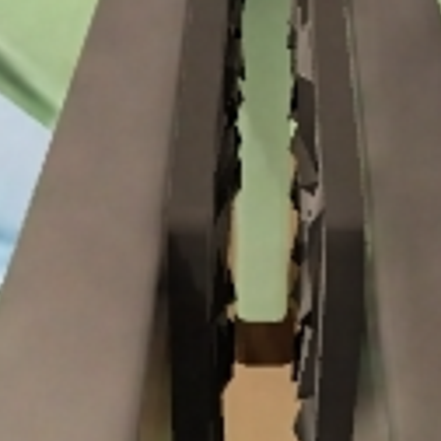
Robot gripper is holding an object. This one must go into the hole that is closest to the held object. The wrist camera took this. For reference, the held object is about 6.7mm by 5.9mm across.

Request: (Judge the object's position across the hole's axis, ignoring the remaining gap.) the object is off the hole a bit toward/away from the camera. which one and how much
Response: away, 2.6 mm

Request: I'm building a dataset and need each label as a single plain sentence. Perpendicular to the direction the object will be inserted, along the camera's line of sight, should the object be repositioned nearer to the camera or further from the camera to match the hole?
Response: It should be repositioned nearer to the camera.

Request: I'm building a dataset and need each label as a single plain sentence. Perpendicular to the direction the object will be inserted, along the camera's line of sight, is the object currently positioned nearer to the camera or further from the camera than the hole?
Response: It is positioned further from the camera.

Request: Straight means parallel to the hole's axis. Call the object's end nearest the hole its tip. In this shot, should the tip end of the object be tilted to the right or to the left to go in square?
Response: It should be tilted to the right.

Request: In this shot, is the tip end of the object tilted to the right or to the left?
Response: It's tilted to the left.

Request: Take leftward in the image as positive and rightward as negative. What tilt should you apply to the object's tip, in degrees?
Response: -5°

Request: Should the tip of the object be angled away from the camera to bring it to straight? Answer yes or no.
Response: yes

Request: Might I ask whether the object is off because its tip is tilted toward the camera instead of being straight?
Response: Yes
